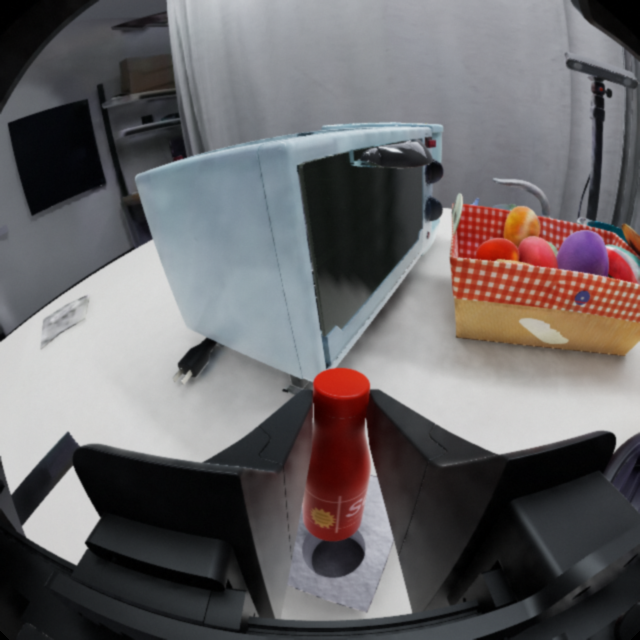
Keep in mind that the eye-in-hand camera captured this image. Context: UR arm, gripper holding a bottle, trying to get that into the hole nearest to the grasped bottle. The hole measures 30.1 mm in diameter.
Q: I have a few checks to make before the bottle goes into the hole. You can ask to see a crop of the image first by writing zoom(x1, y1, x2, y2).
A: zoom(180, 320, 500, 640)
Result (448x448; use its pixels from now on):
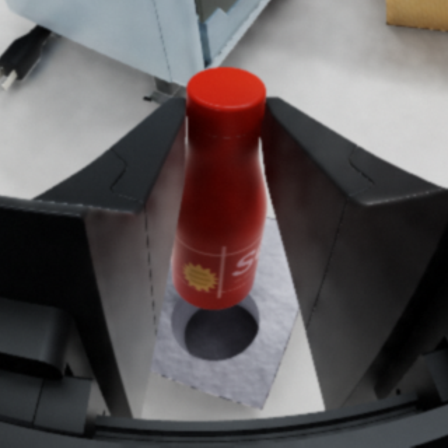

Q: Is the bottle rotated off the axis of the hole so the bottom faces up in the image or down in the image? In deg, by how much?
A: Down, 16°

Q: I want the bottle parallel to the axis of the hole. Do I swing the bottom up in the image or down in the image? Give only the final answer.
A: Up

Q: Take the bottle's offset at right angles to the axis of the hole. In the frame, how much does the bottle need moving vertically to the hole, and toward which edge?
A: 14.6 mm, toward the bottom edge

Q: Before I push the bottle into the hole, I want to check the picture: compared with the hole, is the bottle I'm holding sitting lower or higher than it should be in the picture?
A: higher

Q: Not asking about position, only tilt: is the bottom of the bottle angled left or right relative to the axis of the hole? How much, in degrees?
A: Left, 7°

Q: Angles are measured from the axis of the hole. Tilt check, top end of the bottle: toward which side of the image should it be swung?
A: Left

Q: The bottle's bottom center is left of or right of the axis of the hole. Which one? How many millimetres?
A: 0.0 mm

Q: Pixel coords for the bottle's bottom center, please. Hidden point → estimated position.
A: x=213, y=279

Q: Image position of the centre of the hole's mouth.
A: x=215, y=320

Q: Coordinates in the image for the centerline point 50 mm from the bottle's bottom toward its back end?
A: x=220, y=181

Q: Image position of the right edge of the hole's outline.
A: x=259, y=317

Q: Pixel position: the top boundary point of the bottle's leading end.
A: x=211, y=249

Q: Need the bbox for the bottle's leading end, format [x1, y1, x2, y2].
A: [173, 249, 253, 311]

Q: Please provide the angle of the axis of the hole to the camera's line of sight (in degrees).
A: 12°

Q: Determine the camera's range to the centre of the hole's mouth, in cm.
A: 16.0 cm

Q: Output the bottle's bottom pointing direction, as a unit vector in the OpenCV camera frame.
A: [-0.02, 0.94, 0.34]

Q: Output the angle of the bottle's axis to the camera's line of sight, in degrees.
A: 33°

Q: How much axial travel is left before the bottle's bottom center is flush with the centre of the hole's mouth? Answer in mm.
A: Hard to tell when looking along the axis: roughly 2 to 19 mm. A look from the side would help.

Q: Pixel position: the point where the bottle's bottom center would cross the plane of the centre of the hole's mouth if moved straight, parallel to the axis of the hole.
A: x=214, y=282

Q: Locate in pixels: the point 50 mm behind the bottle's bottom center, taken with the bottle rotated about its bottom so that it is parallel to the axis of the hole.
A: x=196, y=222

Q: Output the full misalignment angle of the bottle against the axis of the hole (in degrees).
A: 17°

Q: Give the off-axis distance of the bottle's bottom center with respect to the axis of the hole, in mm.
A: 14.6 mm
